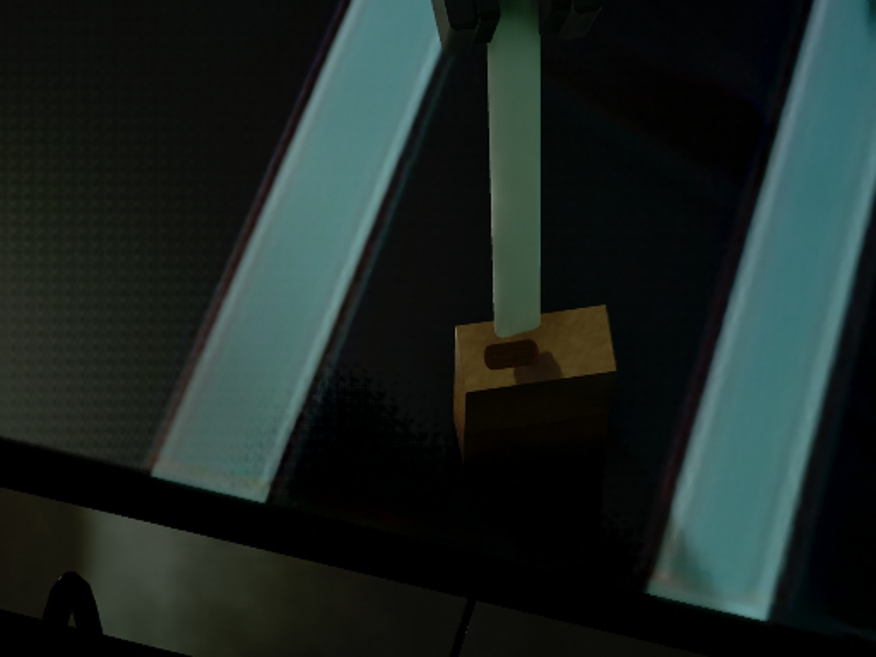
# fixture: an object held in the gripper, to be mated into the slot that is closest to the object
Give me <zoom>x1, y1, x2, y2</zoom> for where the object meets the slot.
<zoom>420, 220, 600, 400</zoom>
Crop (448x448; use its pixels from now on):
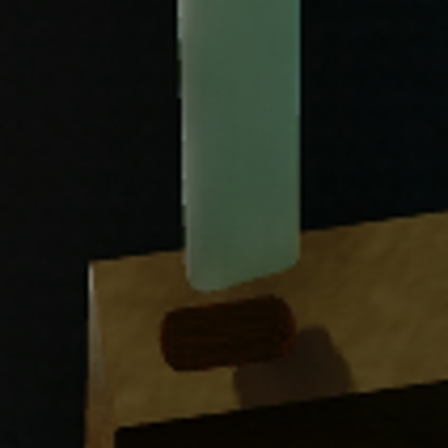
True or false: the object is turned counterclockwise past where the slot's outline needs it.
True
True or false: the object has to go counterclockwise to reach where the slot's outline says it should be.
False.
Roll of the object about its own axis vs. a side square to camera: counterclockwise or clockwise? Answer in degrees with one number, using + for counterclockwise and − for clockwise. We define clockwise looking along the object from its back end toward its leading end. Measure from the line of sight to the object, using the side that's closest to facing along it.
17.8
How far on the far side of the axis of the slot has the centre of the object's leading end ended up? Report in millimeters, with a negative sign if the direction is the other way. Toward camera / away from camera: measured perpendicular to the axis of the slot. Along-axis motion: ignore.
4.3
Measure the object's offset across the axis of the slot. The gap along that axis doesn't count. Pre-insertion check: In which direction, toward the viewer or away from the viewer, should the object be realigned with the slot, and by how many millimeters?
Toward the viewer, 4.3 mm
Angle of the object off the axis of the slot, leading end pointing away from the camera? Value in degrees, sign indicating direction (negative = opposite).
-15.1
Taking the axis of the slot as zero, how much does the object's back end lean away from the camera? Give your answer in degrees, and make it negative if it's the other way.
15.1
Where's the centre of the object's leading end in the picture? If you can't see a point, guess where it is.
[241, 262]
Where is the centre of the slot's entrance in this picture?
[227, 334]
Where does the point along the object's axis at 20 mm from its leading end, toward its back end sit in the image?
[240, 109]
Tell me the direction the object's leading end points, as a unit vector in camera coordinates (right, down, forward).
[0.03, 0.51, 0.86]
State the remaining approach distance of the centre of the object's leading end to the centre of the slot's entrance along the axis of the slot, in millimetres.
Unclear when looking along the axis: about 0 to 16 mm. A side view would help.
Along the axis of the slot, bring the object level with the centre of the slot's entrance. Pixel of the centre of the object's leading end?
[240, 275]
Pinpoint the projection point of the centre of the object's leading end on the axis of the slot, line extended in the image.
[228, 322]
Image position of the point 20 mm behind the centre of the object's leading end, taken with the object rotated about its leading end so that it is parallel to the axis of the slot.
[249, 182]
